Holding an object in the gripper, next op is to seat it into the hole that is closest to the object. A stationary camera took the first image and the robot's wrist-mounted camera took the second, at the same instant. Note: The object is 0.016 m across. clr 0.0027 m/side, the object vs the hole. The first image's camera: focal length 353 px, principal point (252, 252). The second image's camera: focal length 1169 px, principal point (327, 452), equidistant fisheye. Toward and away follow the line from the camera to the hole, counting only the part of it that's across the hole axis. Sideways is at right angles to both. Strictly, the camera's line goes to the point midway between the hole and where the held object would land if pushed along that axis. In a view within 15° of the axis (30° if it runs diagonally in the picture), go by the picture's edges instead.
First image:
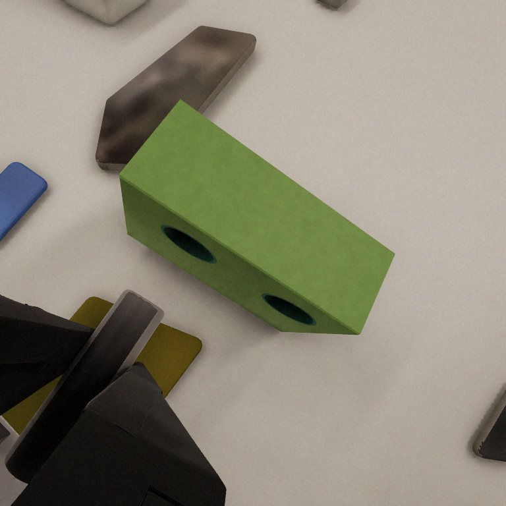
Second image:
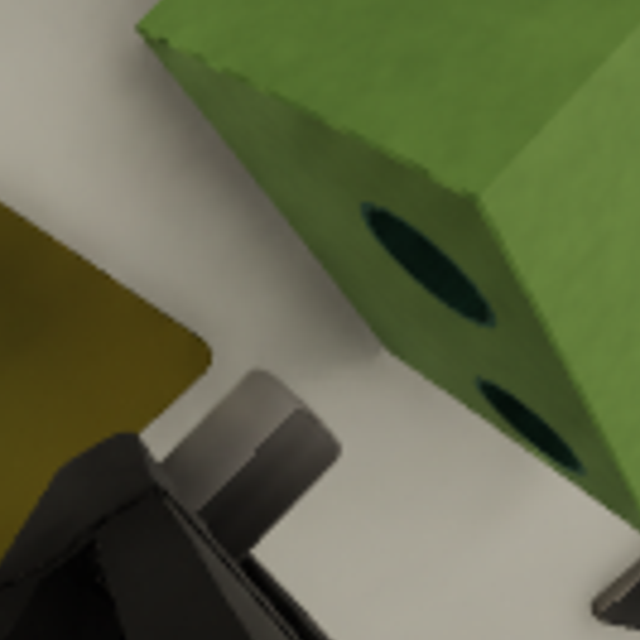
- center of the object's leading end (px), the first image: (146, 299)
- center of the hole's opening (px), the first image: (188, 245)
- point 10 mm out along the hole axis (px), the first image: (173, 267)
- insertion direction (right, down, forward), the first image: [0.48, -0.81, 0.32]
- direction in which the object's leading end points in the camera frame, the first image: [0.50, -0.82, 0.29]
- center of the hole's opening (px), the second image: (427, 266)
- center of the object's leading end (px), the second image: (303, 404)
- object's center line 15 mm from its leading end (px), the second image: (220, 490)
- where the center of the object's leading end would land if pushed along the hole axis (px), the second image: (430, 264)
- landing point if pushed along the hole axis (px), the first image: (185, 242)

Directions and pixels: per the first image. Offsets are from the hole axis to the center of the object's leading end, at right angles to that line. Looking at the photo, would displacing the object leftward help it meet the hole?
No

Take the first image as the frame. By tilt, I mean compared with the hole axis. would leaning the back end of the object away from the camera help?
no

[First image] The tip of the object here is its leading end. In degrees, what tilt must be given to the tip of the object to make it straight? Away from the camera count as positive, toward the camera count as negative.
+2°

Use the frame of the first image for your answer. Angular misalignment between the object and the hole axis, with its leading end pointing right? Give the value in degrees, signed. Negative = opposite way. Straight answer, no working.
0

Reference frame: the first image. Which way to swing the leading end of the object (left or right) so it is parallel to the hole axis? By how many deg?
0 deg

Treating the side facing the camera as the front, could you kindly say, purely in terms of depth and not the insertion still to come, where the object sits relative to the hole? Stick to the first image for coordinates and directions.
In front of it

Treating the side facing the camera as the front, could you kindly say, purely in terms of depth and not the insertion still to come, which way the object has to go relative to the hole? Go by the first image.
Toward the back
